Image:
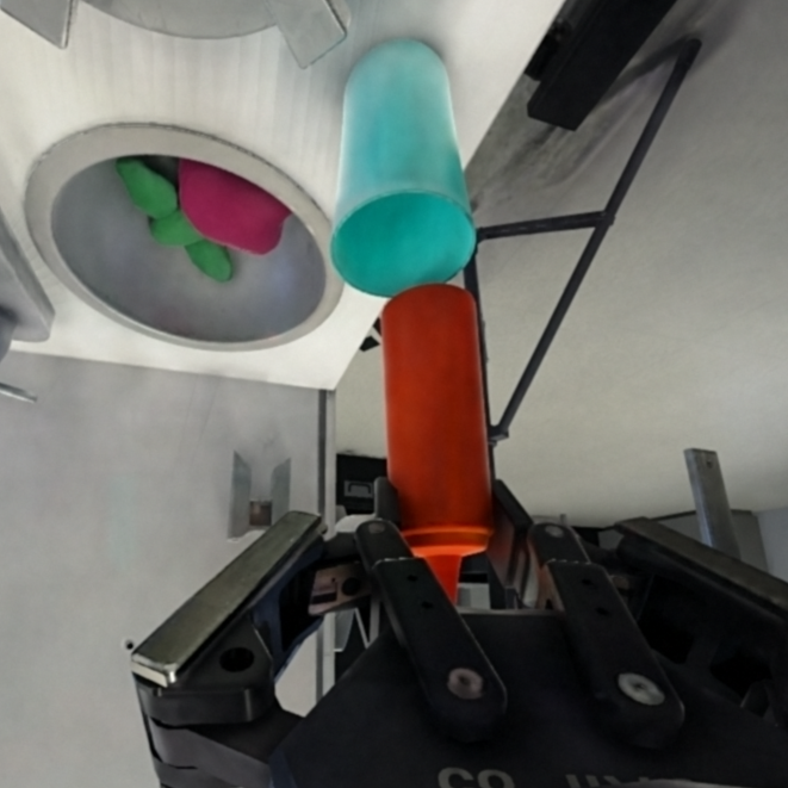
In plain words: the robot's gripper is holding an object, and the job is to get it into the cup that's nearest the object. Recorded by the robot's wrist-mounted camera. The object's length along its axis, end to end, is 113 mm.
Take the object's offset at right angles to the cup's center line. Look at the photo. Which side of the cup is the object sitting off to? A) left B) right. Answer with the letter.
B
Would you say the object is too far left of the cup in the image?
No
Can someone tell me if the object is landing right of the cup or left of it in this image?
It's landing right of it.
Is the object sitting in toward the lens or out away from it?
out
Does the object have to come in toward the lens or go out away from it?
in
